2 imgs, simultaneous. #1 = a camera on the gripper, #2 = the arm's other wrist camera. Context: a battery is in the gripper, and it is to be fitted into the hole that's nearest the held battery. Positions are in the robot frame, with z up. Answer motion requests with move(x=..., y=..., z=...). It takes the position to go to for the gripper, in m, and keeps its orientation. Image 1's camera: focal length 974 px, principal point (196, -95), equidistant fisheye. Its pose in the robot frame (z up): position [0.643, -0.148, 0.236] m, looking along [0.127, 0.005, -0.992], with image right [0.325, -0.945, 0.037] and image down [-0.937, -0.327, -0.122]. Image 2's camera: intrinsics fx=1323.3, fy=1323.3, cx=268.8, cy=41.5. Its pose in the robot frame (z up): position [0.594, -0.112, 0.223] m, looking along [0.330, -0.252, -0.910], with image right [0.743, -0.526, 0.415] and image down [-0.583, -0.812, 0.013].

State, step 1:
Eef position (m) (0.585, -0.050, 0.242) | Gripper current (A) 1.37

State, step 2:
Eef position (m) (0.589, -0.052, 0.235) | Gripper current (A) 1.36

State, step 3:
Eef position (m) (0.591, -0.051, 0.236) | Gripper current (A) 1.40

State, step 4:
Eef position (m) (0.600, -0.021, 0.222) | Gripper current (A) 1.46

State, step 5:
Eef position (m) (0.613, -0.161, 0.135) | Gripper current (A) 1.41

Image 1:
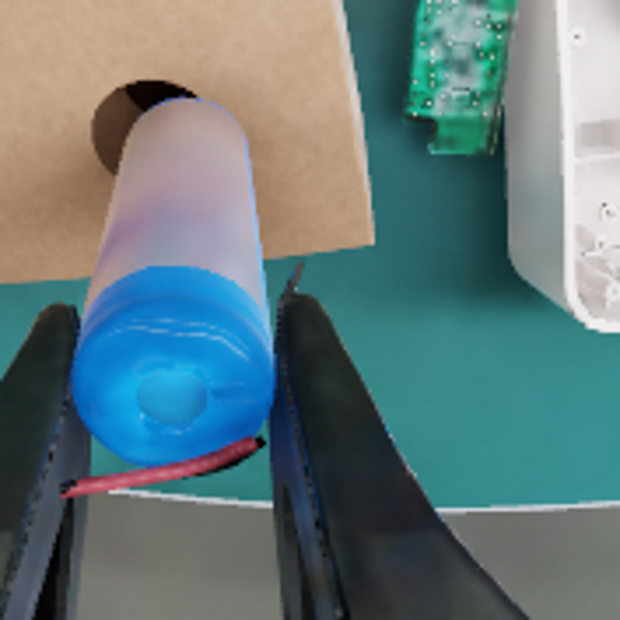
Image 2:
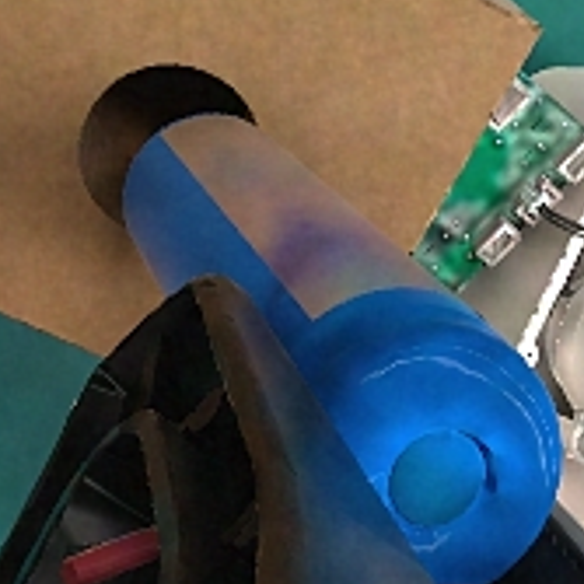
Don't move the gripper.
move(x=0.613, y=-0.161, z=0.135)

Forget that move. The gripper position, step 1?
(0.585, -0.050, 0.242)

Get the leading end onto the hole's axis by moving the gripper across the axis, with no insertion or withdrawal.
move(x=0.612, y=-0.156, z=0.134)
